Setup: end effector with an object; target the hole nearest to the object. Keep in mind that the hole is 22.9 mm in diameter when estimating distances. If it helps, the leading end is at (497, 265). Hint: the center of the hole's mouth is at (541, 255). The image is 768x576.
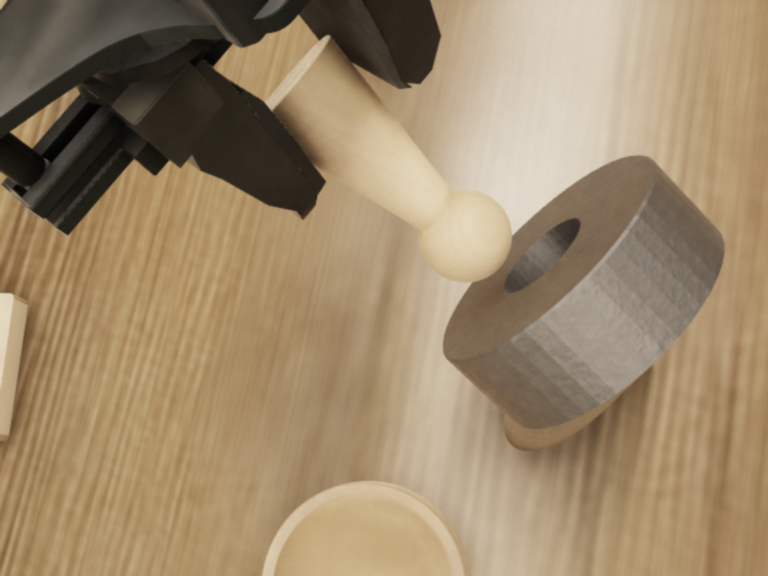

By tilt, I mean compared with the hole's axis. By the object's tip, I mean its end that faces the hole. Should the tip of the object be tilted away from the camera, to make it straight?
No
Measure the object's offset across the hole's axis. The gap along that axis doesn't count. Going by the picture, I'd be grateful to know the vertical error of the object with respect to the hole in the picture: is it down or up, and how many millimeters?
Down, 8 mm
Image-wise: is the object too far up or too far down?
Too far down
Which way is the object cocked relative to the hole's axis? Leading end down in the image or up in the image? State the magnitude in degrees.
up, 3°
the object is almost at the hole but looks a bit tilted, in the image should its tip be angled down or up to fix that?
its tip should be angled down.
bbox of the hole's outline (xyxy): [503, 218, 580, 293]
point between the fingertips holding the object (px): (328, 120)
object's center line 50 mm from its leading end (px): (327, 115)
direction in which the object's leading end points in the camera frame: [0.74, 0.61, 0.29]
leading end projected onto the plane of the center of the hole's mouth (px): (517, 284)
